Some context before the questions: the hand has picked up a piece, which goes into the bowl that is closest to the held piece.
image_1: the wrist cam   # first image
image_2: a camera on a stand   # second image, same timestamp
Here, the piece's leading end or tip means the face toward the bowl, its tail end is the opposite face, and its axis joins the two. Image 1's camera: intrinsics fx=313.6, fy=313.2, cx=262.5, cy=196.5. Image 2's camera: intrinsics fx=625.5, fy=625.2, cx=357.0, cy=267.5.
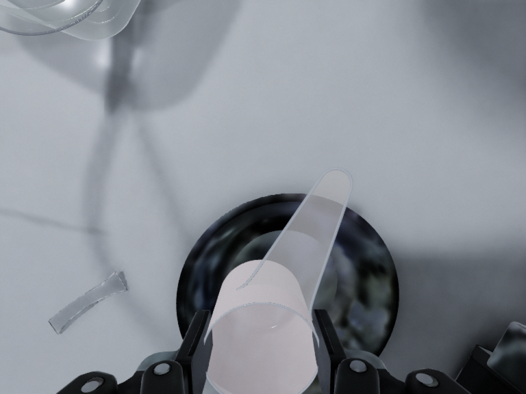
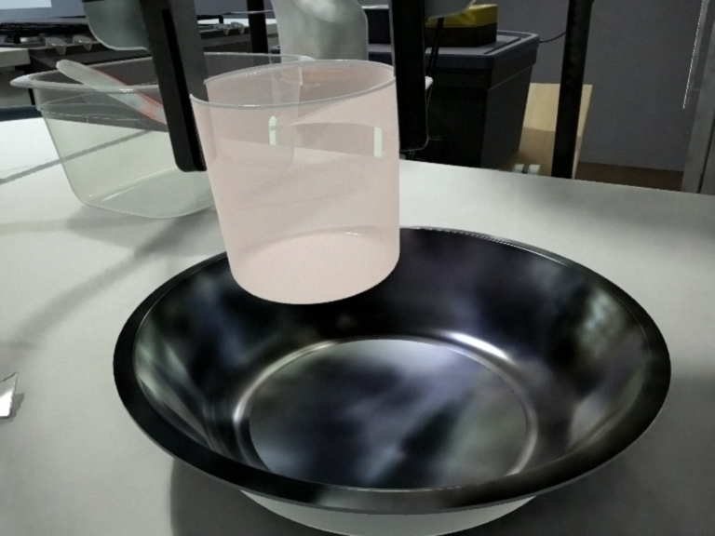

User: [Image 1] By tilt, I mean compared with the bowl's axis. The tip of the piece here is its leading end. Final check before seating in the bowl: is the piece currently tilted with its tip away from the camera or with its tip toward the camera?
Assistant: It is tilted with its tip 3° toward the camera.

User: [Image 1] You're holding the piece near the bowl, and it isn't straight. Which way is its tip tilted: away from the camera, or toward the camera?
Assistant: toward

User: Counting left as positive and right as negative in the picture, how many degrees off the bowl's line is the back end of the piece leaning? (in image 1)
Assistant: 4°

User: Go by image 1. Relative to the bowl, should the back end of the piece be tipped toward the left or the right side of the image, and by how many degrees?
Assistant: Toward the right side, 4 degrees

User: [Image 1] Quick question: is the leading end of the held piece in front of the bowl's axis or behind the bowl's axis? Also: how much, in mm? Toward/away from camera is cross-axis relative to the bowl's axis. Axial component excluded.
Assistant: 14.1 mm in front

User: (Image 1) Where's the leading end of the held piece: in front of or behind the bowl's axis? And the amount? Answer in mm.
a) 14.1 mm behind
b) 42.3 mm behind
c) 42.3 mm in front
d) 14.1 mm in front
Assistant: d
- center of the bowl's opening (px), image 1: [290, 304]
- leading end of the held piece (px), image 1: [260, 295]
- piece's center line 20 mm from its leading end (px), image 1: [260, 316]
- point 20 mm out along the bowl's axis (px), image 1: [296, 322]
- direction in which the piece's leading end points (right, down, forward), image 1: [-0.01, -0.21, 0.98]
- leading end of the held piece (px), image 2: [316, 265]
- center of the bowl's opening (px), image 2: [386, 313]
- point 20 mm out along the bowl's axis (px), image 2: [386, 240]
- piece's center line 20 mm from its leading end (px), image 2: [308, 194]
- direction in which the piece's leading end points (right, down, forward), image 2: [0.07, 0.88, 0.47]
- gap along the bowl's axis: 9.0 mm
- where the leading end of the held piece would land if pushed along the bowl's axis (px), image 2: [318, 295]
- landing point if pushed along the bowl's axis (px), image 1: [259, 288]

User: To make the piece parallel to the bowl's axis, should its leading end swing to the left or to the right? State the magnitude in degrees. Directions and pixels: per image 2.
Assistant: 3° left

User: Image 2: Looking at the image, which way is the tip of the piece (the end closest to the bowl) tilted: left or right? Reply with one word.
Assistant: right

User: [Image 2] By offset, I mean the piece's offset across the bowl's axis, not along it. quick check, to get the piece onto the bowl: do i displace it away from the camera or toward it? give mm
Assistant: toward the camera, 11.1 mm

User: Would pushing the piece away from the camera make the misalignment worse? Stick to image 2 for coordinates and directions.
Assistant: Yes
